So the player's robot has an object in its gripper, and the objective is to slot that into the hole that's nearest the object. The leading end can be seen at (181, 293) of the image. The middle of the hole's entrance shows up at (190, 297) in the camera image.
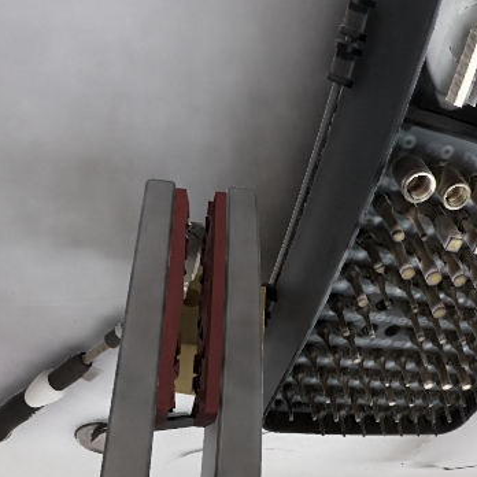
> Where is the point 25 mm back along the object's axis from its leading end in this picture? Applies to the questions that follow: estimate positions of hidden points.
(195, 232)
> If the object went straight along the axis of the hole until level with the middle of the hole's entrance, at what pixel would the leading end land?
(180, 295)
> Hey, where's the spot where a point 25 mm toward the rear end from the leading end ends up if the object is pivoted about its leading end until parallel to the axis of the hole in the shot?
(202, 232)
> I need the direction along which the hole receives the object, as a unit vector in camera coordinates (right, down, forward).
[-0.10, 0.49, 0.86]
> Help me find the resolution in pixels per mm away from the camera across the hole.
3.5
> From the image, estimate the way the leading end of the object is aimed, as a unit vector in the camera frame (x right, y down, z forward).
[-0.05, 0.50, 0.87]
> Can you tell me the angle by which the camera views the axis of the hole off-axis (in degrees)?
30°
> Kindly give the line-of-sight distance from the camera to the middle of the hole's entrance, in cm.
11.7 cm
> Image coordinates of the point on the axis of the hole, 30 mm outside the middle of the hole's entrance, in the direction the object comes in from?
(218, 223)
